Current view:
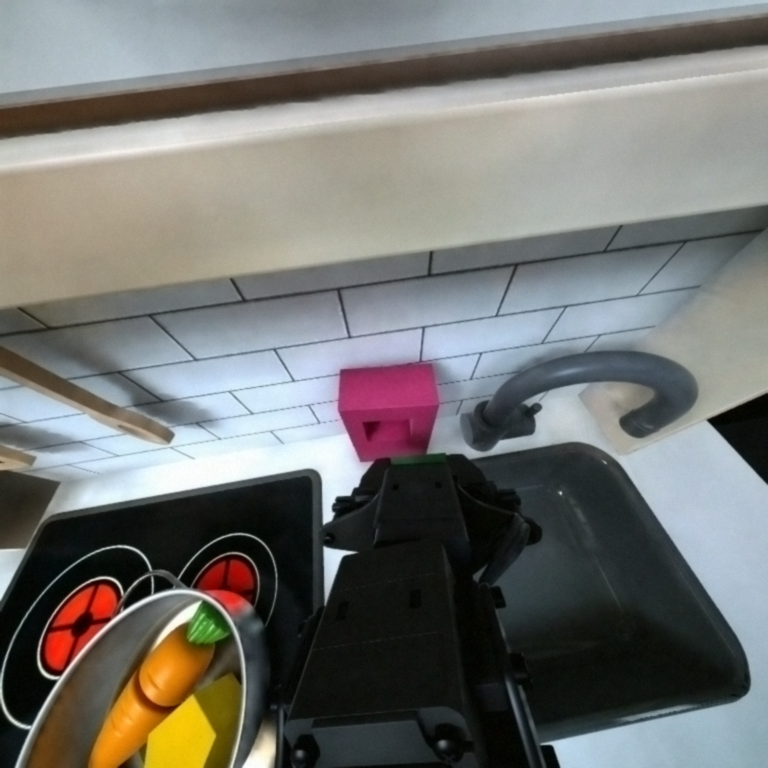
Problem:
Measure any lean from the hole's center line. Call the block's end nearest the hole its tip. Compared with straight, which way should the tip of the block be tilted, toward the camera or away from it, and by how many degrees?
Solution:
Away from the camera, 12.7°
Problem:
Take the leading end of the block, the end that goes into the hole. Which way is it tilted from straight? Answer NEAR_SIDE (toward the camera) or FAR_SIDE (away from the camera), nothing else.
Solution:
NEAR_SIDE
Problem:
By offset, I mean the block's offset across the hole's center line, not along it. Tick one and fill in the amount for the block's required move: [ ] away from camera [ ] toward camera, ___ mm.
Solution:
Away from camera, 3.4 mm
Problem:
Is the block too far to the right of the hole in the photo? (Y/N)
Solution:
Y
